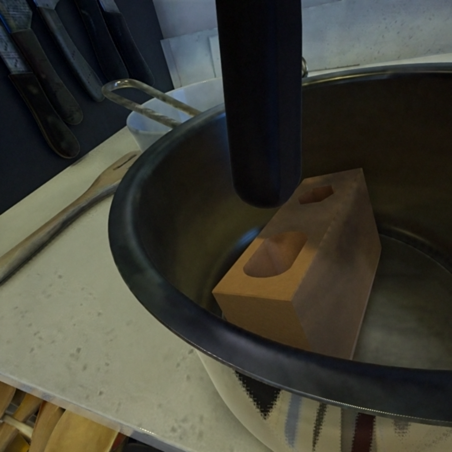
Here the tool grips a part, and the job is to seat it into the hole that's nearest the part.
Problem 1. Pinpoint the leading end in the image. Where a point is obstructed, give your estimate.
(269, 206)

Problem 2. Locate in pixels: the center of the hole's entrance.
(275, 252)

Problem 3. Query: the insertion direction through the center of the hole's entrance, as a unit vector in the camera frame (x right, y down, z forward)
[0.40, 0.85, 0.36]

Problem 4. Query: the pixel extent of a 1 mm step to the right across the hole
2.5

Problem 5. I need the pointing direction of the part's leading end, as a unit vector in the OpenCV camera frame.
[0.12, 0.90, 0.41]

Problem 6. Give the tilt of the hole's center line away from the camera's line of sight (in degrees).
60°

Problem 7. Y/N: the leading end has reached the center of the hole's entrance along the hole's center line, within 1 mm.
No

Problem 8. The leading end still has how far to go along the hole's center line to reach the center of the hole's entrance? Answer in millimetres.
16.0 mm

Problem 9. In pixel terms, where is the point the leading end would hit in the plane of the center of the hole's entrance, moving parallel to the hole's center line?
(281, 239)

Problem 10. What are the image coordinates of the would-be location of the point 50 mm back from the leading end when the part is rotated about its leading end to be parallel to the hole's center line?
(219, 79)

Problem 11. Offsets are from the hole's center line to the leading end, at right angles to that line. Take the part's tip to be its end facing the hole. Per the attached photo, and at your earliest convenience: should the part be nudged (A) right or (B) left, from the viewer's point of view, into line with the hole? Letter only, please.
B

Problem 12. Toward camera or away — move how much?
8.7 mm toward the camera.

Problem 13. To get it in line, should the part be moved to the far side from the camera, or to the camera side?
To the camera side, 8.7 mm.

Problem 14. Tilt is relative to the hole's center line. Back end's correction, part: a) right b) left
b
